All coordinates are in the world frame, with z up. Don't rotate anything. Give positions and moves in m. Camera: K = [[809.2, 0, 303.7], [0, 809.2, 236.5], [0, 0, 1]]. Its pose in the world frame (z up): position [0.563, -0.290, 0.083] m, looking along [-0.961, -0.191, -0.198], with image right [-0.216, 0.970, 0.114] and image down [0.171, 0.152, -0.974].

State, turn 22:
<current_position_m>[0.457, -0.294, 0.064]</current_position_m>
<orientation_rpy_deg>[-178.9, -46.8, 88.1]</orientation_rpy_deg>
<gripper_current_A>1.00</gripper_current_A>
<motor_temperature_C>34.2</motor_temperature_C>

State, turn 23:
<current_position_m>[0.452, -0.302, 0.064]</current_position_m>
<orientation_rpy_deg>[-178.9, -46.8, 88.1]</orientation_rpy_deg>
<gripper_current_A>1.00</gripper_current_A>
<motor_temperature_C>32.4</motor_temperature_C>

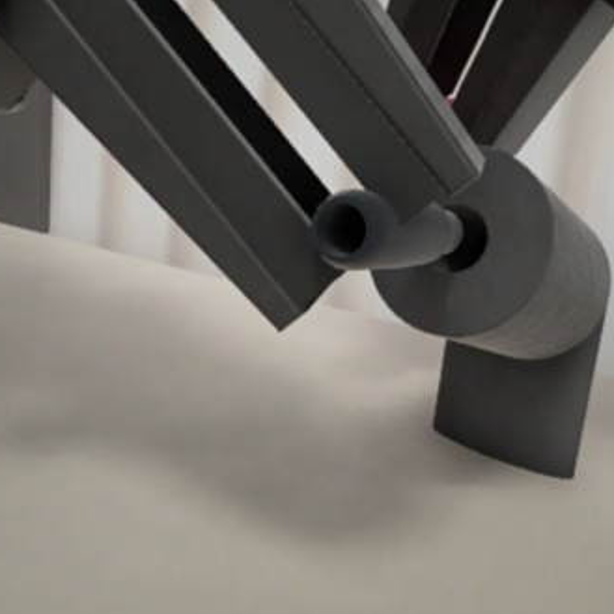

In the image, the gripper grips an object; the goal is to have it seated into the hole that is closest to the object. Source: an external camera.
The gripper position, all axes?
[0.452, -0.302, 0.064]

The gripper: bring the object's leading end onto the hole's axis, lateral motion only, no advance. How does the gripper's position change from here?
[0.000, 0.001, 0.000]
